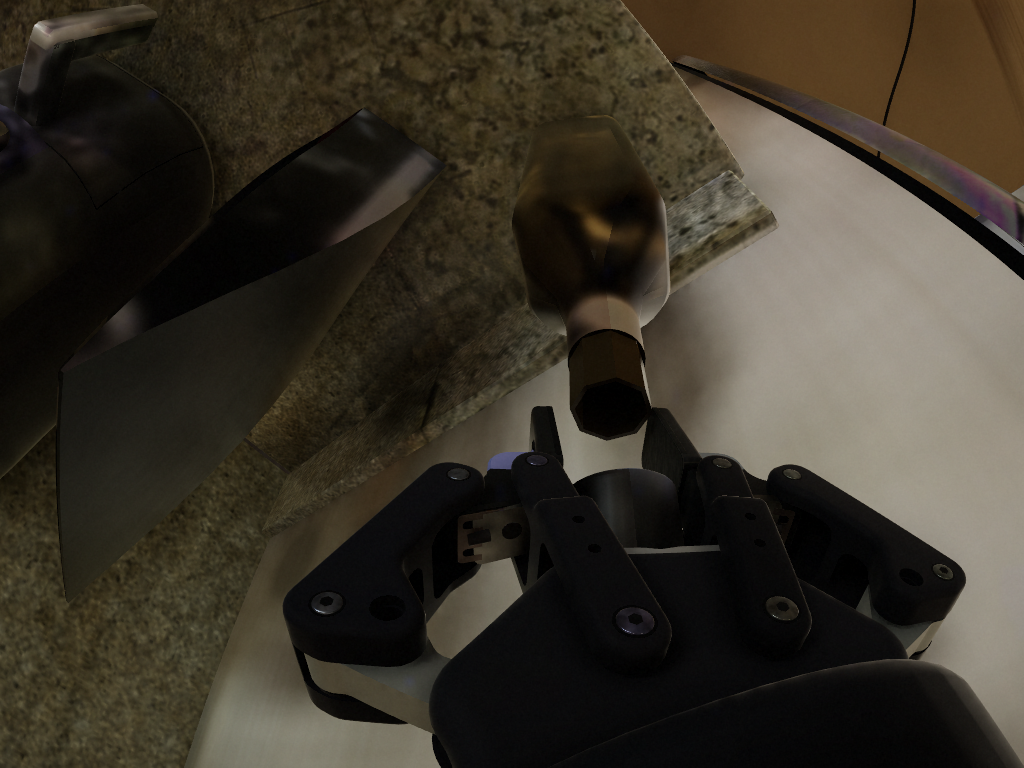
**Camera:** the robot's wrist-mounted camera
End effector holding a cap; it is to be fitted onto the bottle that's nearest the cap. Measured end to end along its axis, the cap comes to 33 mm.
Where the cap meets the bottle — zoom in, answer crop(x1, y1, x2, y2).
crop(470, 270, 770, 570)
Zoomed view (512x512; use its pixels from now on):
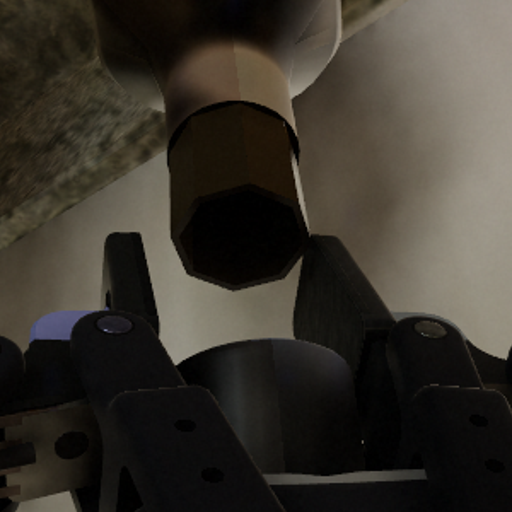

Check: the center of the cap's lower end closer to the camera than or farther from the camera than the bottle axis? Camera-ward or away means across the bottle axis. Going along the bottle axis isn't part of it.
farther

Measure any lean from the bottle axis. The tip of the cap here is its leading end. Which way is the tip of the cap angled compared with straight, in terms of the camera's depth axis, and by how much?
Toward the camera, 13°

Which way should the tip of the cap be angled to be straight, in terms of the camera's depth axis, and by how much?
Away from the camera, 13°

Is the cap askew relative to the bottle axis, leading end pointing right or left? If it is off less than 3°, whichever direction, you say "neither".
neither
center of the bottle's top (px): [241, 240]
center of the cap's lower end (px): [254, 382]
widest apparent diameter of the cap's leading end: 193 px
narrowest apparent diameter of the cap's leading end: 86 px
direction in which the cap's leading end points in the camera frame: [0.02, -0.78, 0.63]
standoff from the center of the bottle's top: 29.9 mm
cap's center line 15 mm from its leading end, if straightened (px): [260, 459]
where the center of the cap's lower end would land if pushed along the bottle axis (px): [243, 255]
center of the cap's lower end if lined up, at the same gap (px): [252, 367]
